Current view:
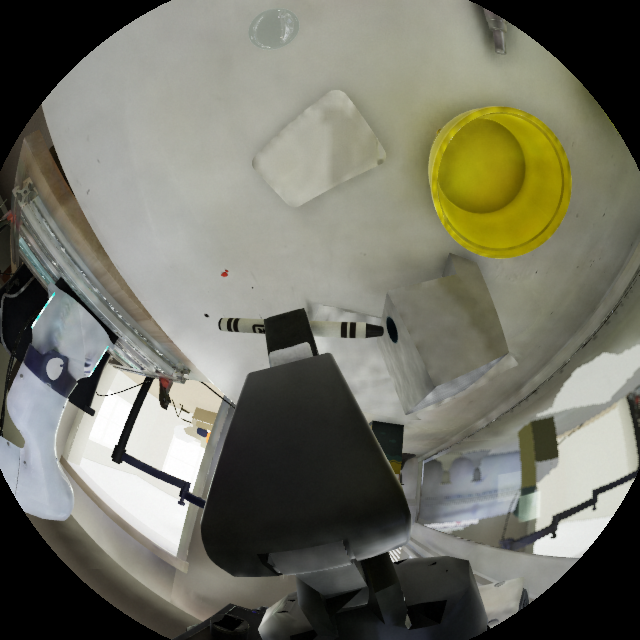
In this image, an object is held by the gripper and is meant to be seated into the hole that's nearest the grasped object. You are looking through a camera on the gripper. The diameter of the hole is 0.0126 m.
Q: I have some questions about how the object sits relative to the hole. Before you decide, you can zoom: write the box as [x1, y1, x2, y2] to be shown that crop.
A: [330, 270, 430, 370]
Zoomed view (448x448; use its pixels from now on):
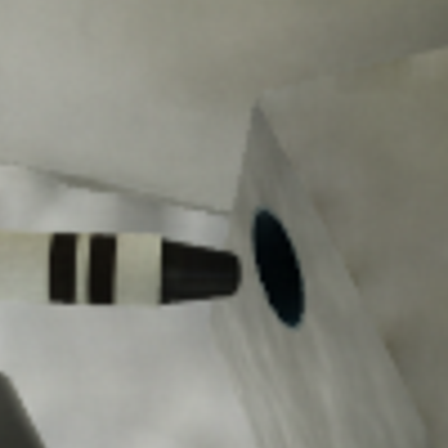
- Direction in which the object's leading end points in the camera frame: [0.98, 0.03, -0.19]
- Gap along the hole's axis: 2.5 mm
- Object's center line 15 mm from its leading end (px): [102, 269]
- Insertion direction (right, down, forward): [0.96, -0.25, 0.07]
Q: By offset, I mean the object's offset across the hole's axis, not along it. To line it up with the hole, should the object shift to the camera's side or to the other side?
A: the camera's side
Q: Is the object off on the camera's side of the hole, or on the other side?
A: the other side
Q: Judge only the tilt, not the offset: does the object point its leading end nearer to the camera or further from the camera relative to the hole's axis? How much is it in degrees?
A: 13.2 degrees nearer
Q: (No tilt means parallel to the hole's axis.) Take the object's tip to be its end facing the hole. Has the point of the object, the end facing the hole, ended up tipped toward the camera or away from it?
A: Toward the camera
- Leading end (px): [239, 274]
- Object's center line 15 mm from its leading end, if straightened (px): [109, 311]
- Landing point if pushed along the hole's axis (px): [260, 268]
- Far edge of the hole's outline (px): [258, 274]
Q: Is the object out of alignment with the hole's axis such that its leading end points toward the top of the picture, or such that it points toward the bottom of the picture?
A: Down
